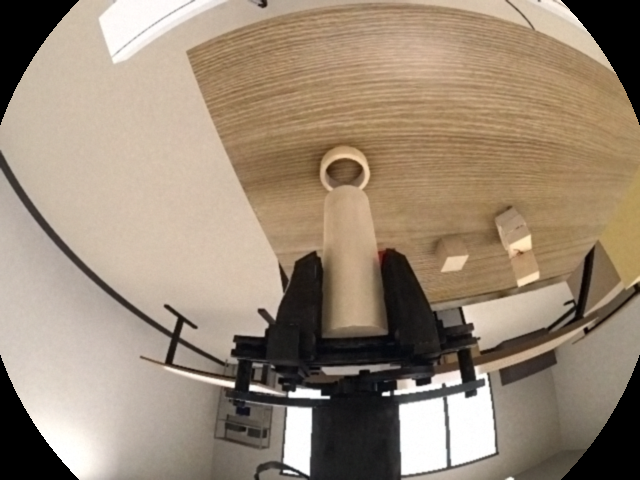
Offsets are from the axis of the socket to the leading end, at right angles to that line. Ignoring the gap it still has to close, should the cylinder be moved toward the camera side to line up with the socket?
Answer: No
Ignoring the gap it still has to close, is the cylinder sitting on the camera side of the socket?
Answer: Yes
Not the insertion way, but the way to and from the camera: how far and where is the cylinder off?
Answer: 5.4 mm too close to the camera
